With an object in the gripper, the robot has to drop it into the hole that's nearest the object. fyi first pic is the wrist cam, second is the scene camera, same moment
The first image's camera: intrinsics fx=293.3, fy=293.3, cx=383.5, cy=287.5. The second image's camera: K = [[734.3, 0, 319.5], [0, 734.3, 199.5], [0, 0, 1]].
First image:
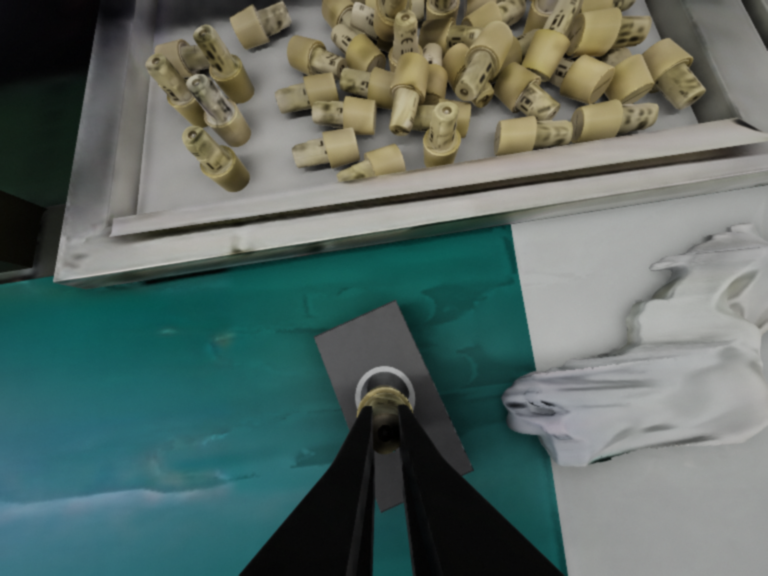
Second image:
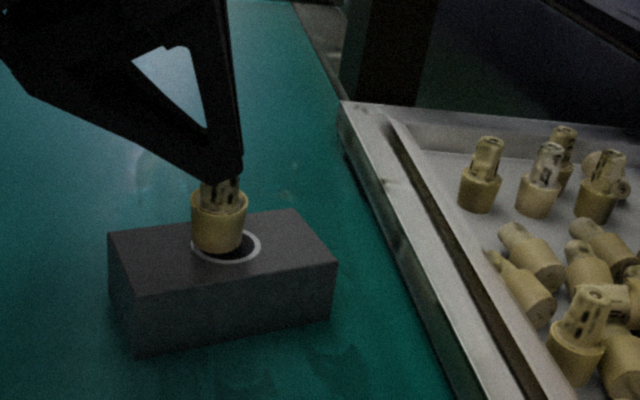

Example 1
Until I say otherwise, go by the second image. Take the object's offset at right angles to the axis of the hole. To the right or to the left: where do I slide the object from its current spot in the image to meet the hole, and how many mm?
To the right, 4.0 mm
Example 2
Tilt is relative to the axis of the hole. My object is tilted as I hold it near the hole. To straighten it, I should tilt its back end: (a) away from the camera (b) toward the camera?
a
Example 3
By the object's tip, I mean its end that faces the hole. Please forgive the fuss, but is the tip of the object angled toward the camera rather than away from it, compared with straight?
No
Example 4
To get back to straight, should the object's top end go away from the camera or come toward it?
Away
